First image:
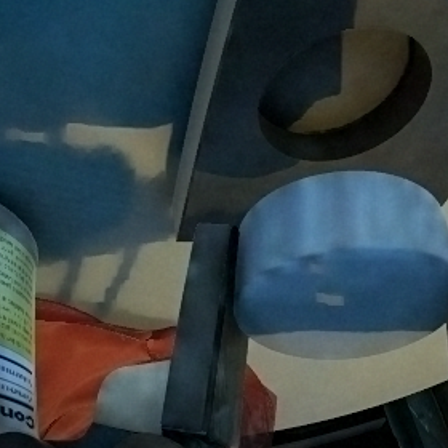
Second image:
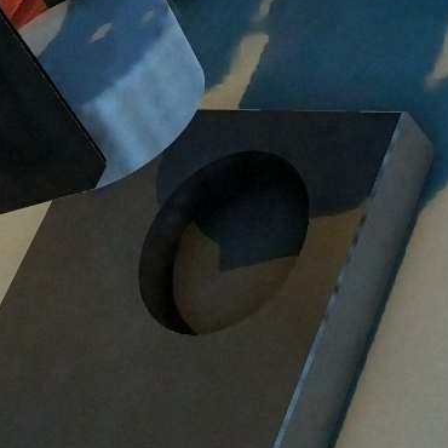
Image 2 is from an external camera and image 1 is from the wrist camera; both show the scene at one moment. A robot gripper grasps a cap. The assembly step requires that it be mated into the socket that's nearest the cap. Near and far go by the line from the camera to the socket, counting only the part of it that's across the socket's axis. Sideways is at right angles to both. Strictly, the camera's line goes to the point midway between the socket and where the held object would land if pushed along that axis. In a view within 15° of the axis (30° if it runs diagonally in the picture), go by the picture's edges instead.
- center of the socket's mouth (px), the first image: [348, 101]
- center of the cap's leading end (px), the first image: [342, 244]
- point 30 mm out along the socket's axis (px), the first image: [399, 211]
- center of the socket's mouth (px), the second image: [219, 238]
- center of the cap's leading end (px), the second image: [107, 117]
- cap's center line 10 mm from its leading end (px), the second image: [80, 76]
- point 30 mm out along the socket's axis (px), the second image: [122, 160]
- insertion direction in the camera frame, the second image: [0.57, 0.47, 0.67]
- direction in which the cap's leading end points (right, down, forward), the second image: [0.40, 0.67, 0.63]
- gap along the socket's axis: 0.0305 m
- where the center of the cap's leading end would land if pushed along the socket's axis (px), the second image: [202, 198]
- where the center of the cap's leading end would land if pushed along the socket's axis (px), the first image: [301, 129]

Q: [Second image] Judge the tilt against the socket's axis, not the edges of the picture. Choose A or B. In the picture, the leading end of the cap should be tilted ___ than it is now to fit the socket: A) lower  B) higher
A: B

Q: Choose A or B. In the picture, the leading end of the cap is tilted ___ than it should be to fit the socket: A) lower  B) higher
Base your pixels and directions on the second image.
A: A

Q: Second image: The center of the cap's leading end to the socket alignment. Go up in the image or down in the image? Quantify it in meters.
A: 0.0042 m down

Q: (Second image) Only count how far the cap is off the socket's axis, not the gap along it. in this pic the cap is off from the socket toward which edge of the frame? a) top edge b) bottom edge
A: a

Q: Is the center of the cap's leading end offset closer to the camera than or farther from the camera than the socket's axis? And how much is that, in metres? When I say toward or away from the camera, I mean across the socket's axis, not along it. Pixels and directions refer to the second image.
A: 0.0116 m farther

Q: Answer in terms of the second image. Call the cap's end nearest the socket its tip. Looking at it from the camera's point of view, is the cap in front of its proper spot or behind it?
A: behind

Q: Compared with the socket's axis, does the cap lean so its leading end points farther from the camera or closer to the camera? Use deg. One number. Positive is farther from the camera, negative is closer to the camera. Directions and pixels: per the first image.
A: 12

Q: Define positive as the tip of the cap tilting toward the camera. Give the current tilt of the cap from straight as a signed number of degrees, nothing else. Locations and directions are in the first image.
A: -12

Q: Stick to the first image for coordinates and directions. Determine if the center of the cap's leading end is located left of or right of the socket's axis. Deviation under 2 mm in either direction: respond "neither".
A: left

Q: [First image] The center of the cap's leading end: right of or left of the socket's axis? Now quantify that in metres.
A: 0.0121 m left
